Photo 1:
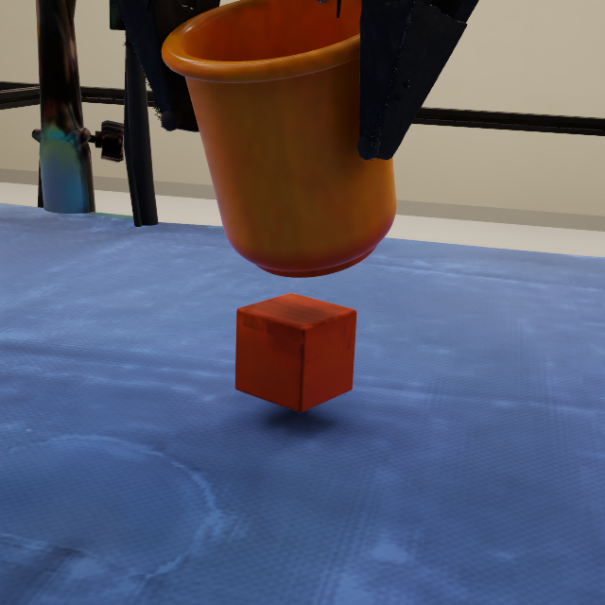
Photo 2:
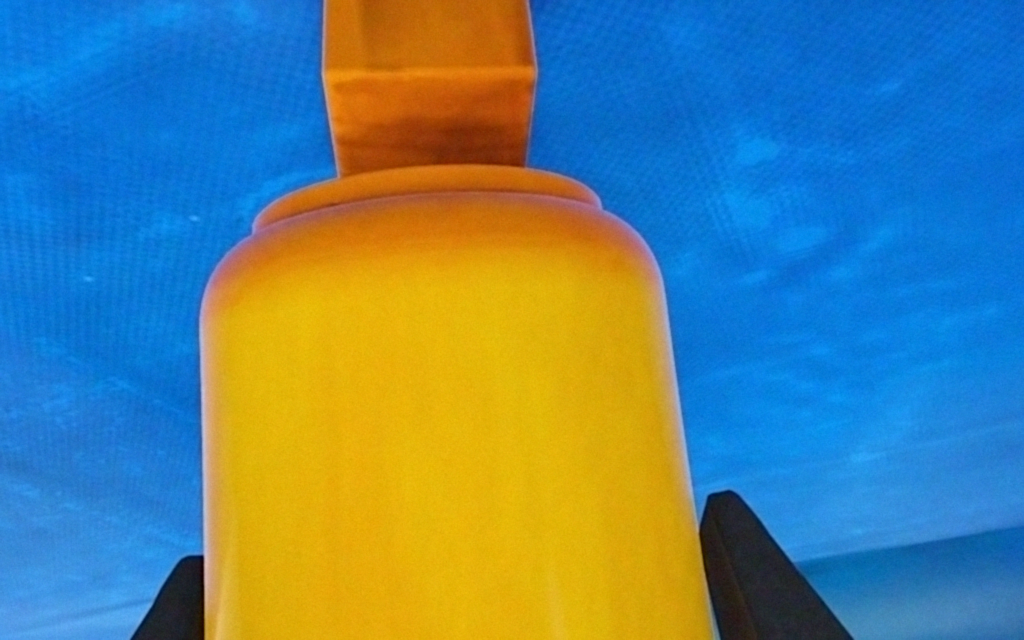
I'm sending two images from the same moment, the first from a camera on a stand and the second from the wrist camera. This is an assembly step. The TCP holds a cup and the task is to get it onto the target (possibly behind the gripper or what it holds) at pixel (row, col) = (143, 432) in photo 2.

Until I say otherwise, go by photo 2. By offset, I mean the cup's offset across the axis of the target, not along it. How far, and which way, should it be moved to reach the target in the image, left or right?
0.8 mm right
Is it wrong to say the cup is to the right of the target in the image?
Yes
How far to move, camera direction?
7.8 mm away from the camera.
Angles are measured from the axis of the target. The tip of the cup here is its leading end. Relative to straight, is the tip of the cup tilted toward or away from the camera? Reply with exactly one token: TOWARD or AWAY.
TOWARD
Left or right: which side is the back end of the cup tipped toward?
Right
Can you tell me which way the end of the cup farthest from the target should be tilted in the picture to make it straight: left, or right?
Left
